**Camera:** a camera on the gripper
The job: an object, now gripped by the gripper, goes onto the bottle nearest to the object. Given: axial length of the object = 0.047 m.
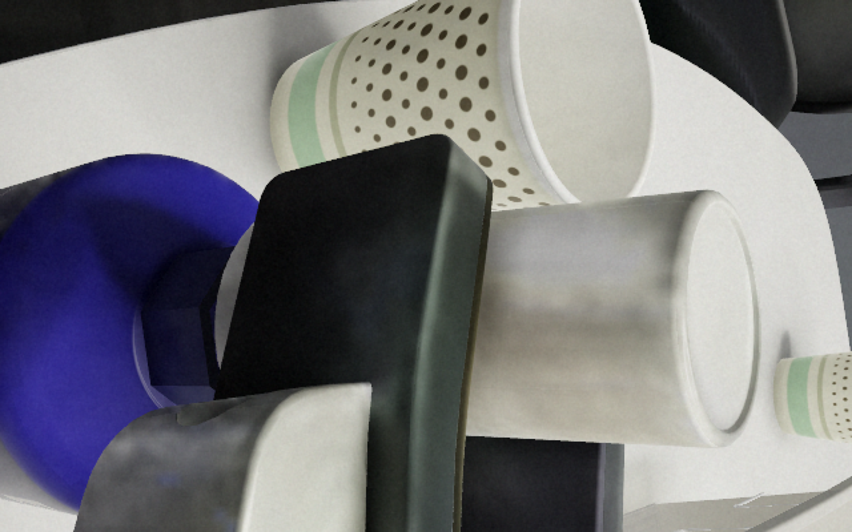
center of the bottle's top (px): (277, 330)
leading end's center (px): (311, 327)
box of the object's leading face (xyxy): [211, 202, 390, 455]
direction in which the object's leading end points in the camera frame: [-0.81, 0.06, 0.59]
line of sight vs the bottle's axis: 40 degrees
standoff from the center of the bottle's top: 8 mm
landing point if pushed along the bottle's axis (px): (264, 330)
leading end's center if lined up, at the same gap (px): (324, 328)
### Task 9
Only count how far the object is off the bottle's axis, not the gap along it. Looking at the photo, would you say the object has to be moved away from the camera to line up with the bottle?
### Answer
Yes
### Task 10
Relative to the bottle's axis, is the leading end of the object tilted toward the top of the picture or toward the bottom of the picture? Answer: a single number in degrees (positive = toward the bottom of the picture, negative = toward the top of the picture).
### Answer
-1
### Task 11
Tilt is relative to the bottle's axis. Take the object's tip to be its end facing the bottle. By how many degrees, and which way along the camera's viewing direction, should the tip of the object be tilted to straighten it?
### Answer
4° away from the camera
